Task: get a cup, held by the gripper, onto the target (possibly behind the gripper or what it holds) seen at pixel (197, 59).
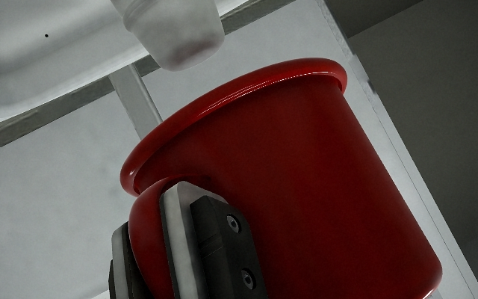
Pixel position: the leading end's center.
[232, 129]

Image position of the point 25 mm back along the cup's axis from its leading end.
[263, 187]

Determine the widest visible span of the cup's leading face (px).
247

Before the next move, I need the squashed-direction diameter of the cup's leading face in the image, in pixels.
79

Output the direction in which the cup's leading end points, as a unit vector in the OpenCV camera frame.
[-0.44, -0.85, 0.27]

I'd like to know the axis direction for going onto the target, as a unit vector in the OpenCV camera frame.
[-0.46, -0.89, 0.05]

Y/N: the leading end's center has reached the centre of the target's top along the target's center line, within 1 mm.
No

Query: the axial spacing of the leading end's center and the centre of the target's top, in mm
30.7

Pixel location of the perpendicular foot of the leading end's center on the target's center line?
[233, 129]

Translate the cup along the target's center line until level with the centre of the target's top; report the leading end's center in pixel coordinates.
[195, 57]

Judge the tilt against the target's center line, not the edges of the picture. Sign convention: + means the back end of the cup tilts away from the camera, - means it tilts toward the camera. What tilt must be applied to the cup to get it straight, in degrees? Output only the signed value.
+13

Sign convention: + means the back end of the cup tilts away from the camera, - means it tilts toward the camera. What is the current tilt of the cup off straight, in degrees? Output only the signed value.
-13
